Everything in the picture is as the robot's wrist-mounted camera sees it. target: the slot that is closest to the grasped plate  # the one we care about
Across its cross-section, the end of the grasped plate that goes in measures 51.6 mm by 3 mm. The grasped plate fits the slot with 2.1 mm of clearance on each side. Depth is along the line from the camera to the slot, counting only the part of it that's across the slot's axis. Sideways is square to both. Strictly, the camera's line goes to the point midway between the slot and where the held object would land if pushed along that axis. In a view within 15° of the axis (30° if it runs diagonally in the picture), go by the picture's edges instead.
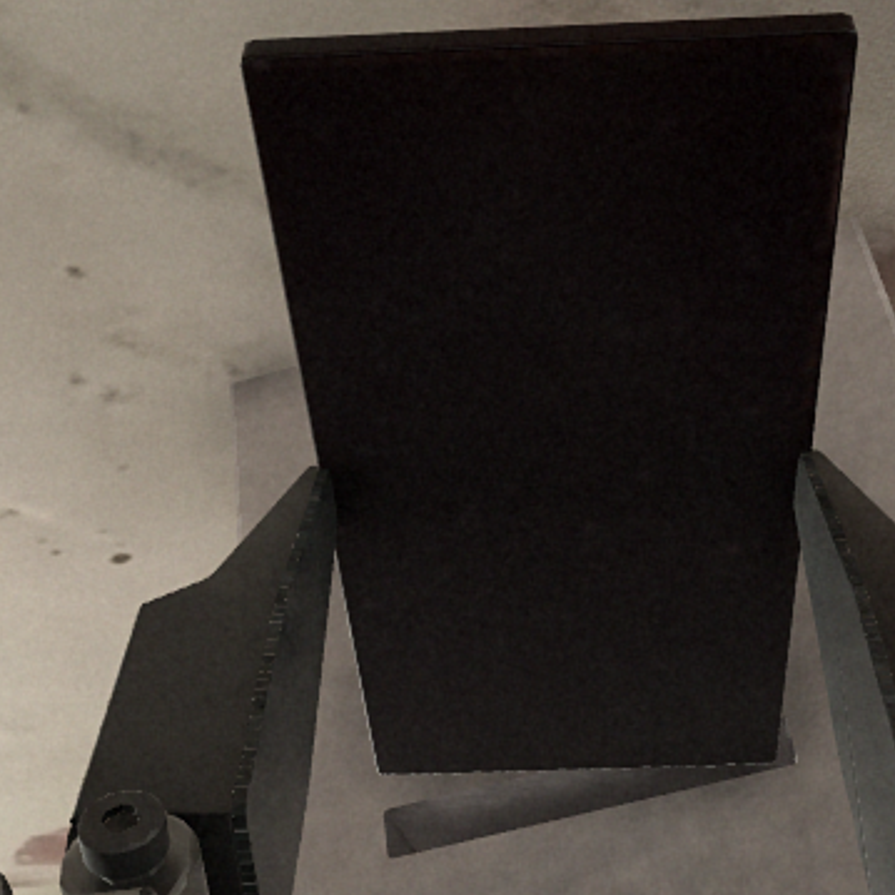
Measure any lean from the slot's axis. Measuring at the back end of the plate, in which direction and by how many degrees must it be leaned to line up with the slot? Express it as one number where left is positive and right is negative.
+12.6°
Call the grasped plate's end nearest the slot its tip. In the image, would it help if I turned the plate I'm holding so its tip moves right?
Yes
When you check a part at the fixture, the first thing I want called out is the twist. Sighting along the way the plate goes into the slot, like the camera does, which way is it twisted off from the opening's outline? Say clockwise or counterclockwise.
clockwise
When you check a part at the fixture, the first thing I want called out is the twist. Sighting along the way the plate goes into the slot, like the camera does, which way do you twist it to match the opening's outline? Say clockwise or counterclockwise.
counterclockwise
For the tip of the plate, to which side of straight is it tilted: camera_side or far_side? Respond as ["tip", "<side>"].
["tip", "camera_side"]
